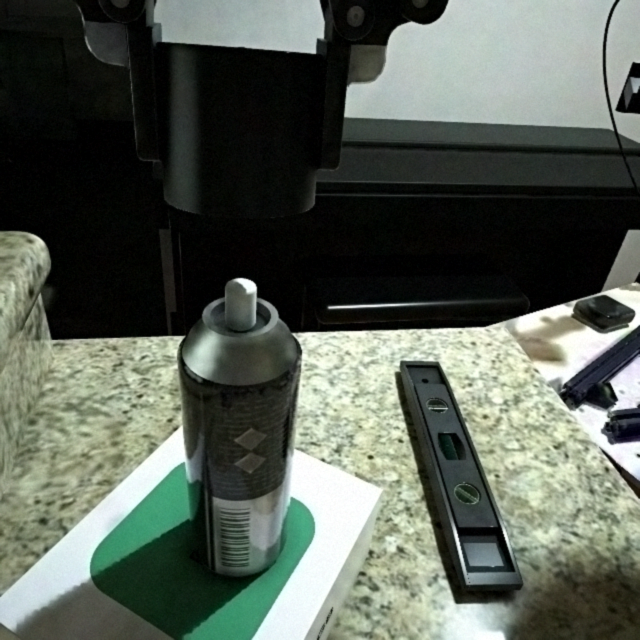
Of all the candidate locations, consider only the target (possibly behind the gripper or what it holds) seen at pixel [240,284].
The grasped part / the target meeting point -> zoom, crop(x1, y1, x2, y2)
crop(100, 60, 390, 350)
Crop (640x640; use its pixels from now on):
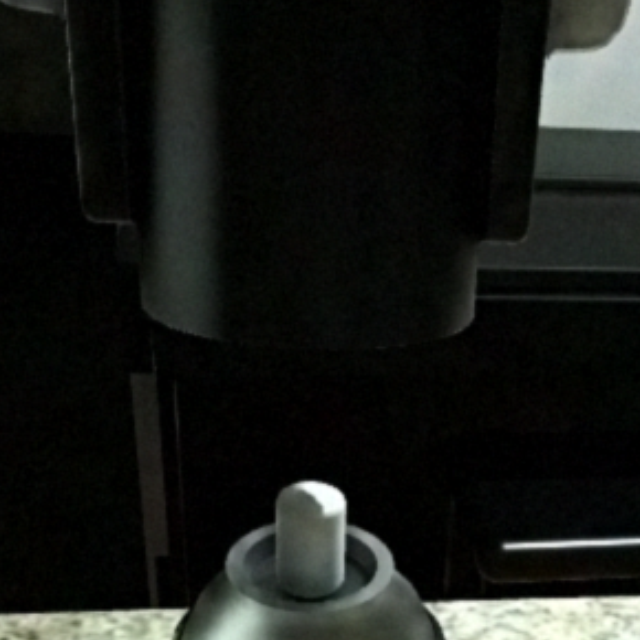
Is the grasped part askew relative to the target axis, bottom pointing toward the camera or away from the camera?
toward
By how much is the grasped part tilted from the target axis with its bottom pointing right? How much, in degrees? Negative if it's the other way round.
0
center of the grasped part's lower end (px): (310, 306)
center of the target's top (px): (310, 496)
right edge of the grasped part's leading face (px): (472, 311)
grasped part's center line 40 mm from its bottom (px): (311, 27)
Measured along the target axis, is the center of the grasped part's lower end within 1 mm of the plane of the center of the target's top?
no
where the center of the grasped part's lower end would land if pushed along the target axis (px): (310, 495)
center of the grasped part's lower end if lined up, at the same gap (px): (311, 307)
